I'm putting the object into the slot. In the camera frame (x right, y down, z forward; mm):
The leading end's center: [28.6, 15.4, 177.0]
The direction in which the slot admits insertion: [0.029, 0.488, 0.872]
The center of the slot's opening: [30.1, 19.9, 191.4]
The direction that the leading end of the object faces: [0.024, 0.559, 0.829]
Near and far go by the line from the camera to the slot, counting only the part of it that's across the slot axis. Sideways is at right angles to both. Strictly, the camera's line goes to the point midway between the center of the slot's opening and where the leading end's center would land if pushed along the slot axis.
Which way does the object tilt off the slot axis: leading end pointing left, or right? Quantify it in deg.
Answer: Right, 1°
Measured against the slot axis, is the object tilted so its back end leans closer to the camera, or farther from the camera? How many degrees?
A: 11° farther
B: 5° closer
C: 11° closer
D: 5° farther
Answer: D
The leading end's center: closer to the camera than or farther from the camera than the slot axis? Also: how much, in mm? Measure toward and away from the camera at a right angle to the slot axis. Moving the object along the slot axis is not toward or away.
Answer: Closer, 3 mm
